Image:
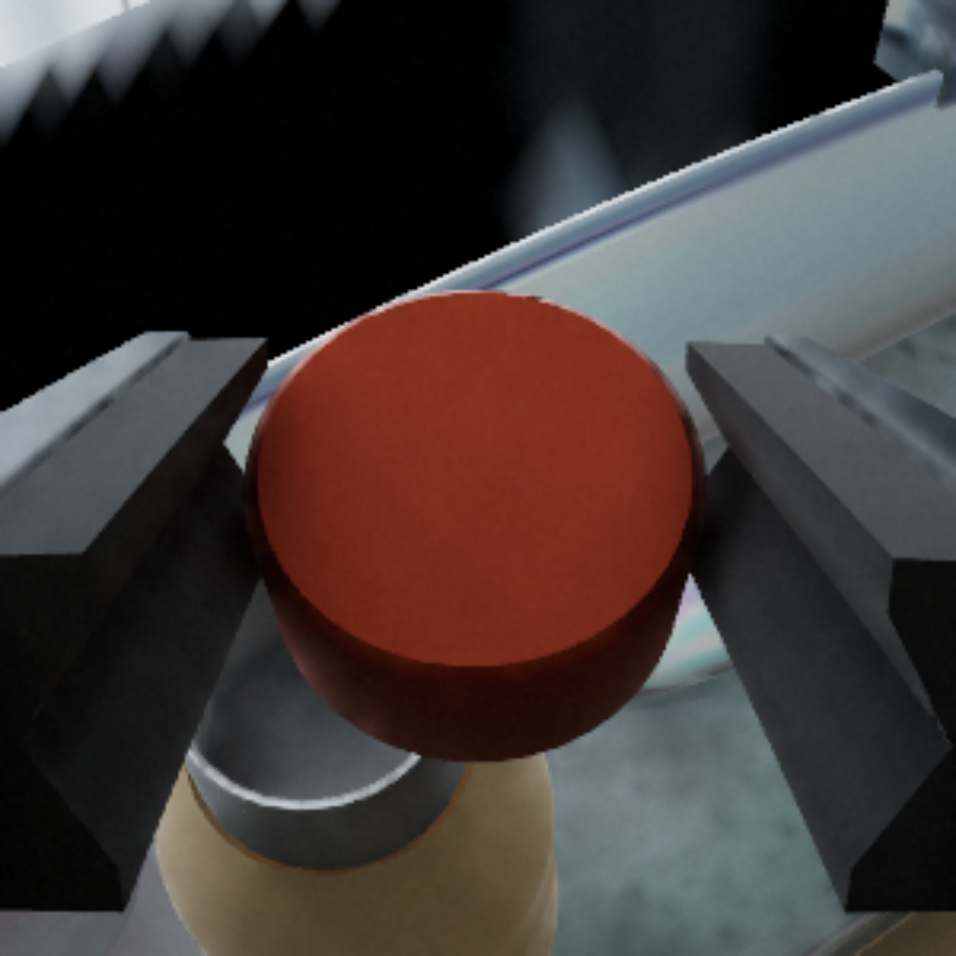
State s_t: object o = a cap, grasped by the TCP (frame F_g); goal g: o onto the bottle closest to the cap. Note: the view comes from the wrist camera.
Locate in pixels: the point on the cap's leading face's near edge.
(513, 760)
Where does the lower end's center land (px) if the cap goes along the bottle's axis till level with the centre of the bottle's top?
(482, 694)
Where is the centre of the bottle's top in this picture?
(311, 674)
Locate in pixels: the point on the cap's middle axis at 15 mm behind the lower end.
(475, 493)
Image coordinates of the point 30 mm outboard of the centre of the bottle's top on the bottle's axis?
(272, 535)
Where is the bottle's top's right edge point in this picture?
(463, 649)
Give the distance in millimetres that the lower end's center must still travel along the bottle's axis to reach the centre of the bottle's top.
28 mm
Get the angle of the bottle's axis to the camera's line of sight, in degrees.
28
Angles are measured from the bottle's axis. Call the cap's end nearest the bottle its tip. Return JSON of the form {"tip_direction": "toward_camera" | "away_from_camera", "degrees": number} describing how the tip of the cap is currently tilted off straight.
{"tip_direction": "away_from_camera", "degrees": 5}
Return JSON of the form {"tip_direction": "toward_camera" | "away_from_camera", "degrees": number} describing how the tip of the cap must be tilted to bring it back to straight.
{"tip_direction": "toward_camera", "degrees": 5}
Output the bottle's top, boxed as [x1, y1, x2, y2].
[160, 544, 463, 816]
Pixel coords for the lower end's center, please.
(477, 568)
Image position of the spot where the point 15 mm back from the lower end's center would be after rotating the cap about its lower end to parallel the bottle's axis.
(473, 480)
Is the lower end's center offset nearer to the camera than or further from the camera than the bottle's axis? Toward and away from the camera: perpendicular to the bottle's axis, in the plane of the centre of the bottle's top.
Nearer
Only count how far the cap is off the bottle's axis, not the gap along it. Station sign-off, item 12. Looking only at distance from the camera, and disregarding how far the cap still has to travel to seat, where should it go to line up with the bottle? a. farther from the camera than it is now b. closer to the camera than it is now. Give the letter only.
a
